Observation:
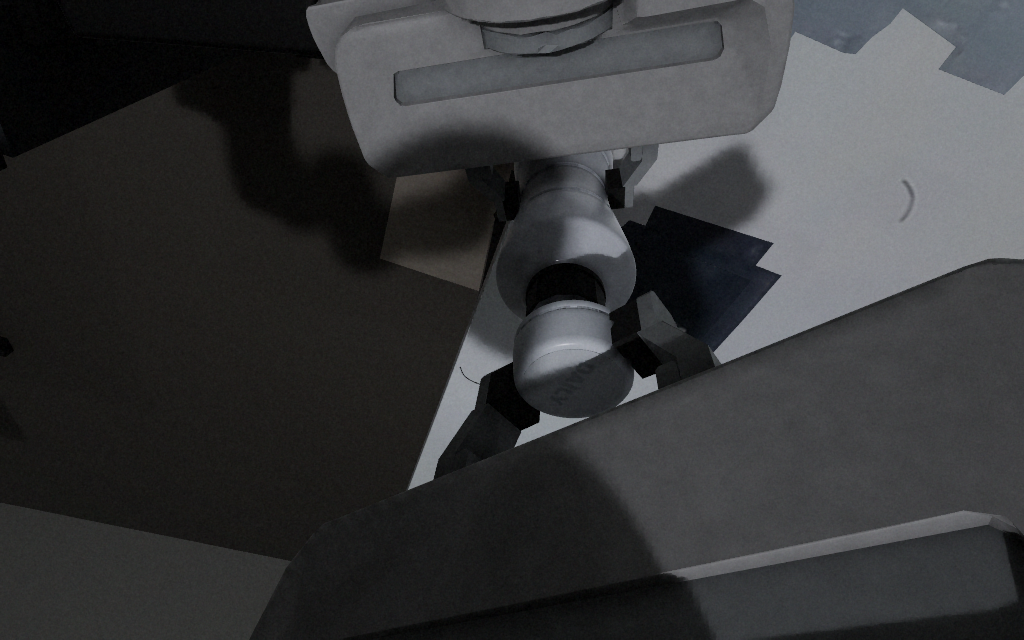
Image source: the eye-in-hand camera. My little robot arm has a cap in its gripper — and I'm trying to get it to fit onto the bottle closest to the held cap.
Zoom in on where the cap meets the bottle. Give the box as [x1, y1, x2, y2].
[440, 140, 740, 440]
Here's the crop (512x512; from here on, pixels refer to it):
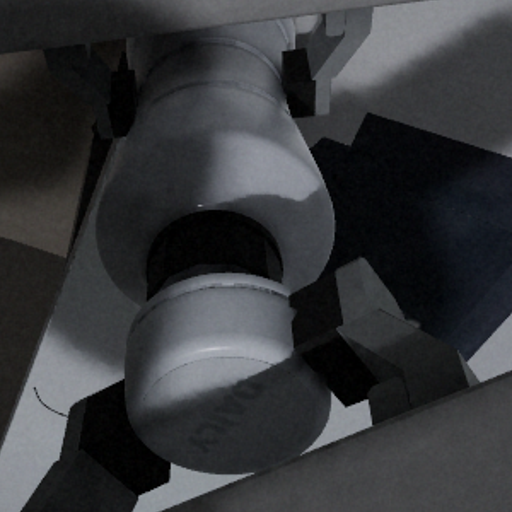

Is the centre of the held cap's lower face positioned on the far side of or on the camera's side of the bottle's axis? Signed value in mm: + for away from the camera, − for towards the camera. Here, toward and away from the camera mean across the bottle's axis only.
-18

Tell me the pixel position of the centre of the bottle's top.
(214, 313)

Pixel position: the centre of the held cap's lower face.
(225, 347)

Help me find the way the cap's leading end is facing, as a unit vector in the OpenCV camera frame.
[0.07, -0.66, 0.75]

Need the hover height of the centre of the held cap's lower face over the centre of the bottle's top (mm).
31 mm

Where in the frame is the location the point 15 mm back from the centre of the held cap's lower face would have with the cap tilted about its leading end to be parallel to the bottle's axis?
(226, 402)

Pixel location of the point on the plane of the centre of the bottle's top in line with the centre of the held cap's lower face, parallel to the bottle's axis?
(222, 255)

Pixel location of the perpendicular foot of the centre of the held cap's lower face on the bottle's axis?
(216, 406)
